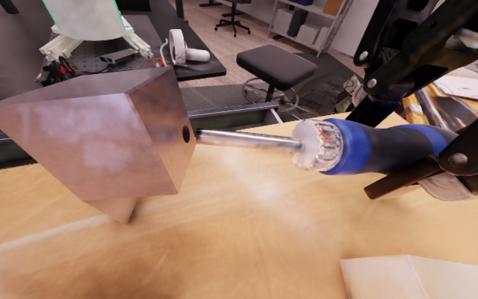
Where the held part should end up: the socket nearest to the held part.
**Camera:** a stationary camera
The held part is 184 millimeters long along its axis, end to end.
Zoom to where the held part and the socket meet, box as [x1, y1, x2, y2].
[170, 80, 270, 180]
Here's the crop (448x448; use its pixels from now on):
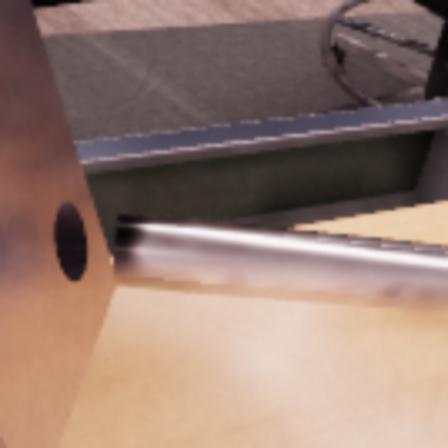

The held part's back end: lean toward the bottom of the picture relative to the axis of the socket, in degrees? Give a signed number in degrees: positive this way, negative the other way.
+10

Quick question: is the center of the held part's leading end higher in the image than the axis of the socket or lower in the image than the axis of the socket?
Lower

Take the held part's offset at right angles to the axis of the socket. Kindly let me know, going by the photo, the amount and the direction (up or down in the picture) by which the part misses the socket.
Down, 1.1 mm

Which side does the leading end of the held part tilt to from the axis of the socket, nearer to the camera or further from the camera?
Nearer

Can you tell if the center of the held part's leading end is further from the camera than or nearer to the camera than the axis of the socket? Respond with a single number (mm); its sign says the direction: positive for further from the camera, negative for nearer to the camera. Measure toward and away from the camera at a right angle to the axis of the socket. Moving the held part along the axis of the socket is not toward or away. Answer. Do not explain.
-3.1

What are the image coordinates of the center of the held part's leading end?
(114, 249)

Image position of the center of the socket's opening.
(71, 242)

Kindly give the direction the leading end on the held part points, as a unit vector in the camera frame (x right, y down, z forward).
[-0.97, -0.07, -0.24]

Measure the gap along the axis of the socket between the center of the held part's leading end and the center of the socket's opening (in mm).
5.6 mm

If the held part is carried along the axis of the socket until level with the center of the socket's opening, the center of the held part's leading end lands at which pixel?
(62, 253)
